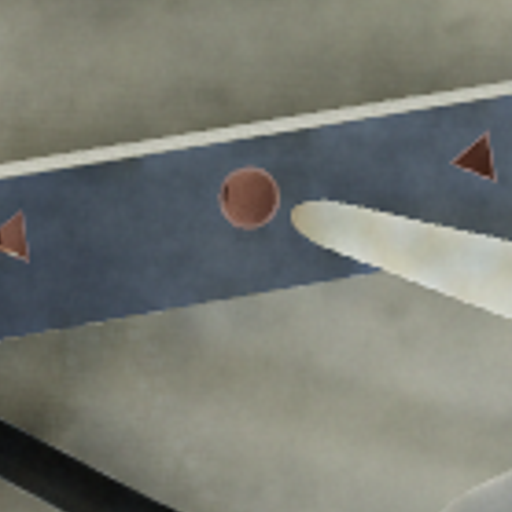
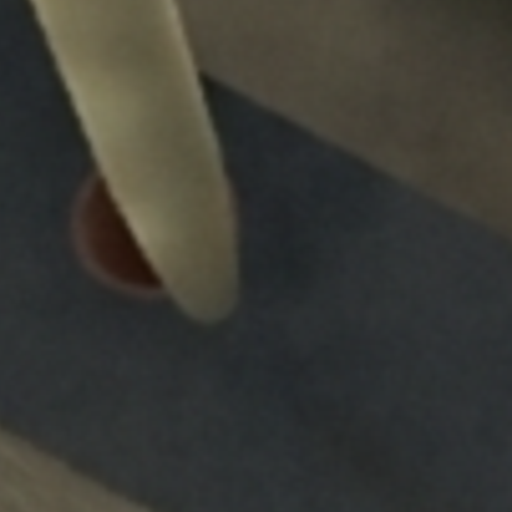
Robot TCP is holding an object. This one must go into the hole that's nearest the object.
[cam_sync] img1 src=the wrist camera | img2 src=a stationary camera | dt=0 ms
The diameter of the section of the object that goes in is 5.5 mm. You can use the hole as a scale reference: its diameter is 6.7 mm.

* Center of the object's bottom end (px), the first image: (300, 215)
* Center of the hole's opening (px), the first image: (249, 197)
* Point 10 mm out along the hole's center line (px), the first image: (264, 200)
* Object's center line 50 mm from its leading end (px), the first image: (382, 238)
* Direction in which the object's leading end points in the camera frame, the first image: [-0.19, 0.11, 0.97]
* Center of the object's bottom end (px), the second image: (211, 302)
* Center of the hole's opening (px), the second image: (154, 219)
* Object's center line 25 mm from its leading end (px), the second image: (133, 79)
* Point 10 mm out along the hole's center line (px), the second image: (130, 134)
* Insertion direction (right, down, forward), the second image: [0.10, 0.40, 0.91]
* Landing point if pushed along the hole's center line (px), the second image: (218, 326)
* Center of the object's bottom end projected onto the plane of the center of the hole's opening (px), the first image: (295, 214)
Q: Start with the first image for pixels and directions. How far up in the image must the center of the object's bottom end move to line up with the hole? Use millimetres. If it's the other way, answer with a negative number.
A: 2.1
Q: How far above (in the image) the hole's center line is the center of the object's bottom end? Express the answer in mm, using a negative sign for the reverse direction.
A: -2.1
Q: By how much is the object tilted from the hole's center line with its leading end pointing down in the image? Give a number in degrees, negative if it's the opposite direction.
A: -1
